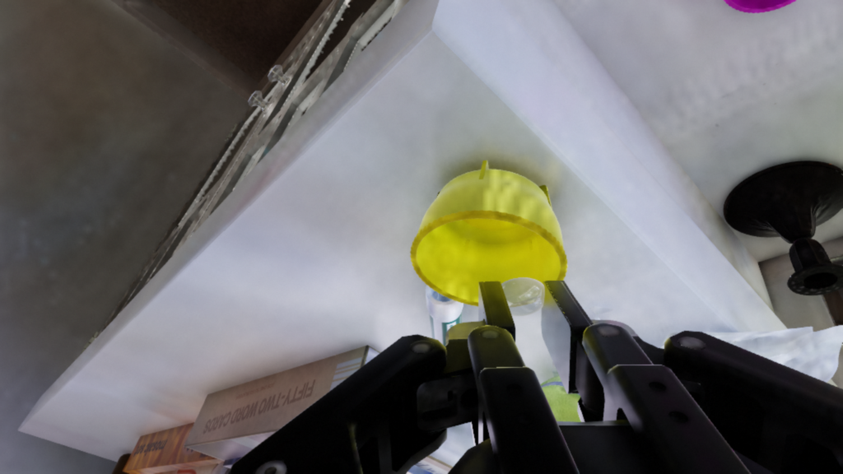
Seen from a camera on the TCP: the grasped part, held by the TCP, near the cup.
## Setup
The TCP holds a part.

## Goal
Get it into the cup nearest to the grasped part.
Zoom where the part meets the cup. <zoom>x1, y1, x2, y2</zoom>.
<zoom>200, 64, 610, 474</zoom>
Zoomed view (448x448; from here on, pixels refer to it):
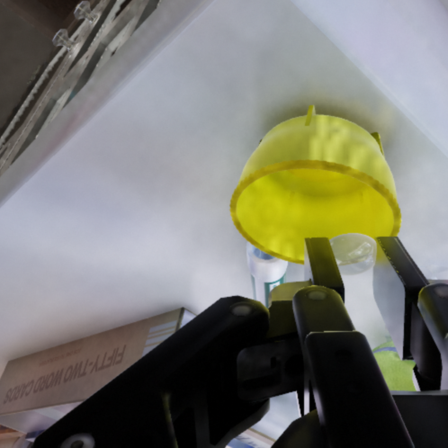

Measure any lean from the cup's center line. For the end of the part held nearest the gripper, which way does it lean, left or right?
right

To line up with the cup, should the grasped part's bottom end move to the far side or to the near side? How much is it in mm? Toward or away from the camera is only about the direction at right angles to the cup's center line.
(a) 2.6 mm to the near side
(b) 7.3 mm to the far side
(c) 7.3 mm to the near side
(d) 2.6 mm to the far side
d
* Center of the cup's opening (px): (312, 221)
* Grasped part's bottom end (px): (348, 247)
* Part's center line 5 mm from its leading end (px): (350, 260)
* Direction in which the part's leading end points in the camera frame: [0.00, -0.76, 0.65]
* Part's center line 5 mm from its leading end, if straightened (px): (348, 260)
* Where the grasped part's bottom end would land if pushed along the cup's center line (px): (350, 220)
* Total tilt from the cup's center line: 10°
